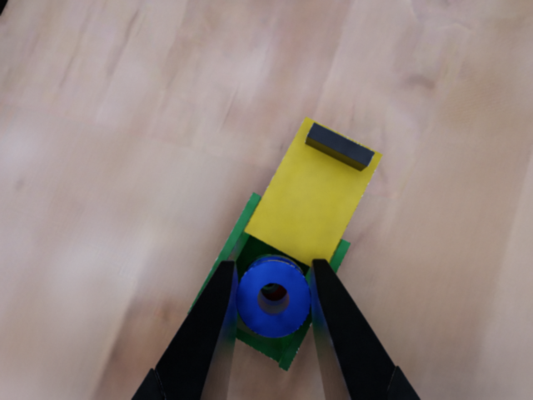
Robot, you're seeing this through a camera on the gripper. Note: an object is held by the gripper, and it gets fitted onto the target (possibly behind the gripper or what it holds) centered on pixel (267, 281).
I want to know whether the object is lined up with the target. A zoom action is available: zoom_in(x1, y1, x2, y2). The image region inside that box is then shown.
zoom_in(200, 210, 330, 340)
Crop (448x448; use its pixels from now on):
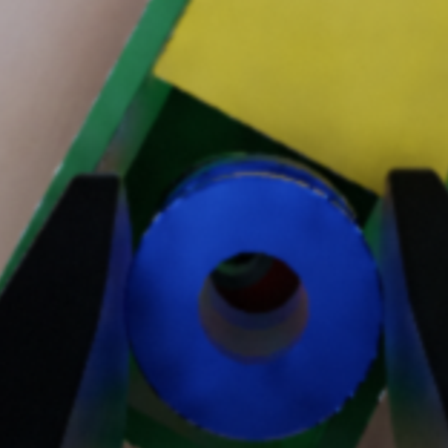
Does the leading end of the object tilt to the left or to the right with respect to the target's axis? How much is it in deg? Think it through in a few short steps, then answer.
Leading end at (256, 265)
10 mm back along its center line: (254, 294)
If it were straight, that would be at (255, 286)
The difference has a component of 1.6 px to the left
At about 12.48 px/mm, that's 1.6 / 12.48 = 0.1 mm
Its back end leans asin(0.1 / 10) = 1° that way, so its leading end points to the right
Answer: 1° right
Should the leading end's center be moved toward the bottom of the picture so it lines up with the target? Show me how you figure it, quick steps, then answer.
Leading end at (256, 265), target at (233, 245)
Gap along the axis ≈ 17.7 mm
Pushed straight on, it lands at (256, 238)
Its miss has a component of 7.0 px toward the top of the picture
Scale that way ≈ 9.61 px/mm
Offset = 7.0 / 9.61 = 0.7 mm
Answer: yes
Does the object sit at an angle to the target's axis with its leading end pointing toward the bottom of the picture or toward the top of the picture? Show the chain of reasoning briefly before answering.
Leading end at (256, 265)
10 mm back along its center line: (254, 294)
If it were straight, that would be at (255, 286)
The difference has a component of 8.5 px toward the bottom of the picture
At about 12.87 px/mm, that's 8.5 / 12.87 = 0.7 mm
Its back end leans asin(0.7 / 10) = 4° that way, so its leading end points toward the top of the picture
Answer: up
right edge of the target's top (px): (323, 246)
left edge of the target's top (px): (144, 245)
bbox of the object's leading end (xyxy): [145, 153, 367, 379]
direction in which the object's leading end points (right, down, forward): [0.04, 0.06, 1.00]
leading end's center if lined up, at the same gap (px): (228, 274)
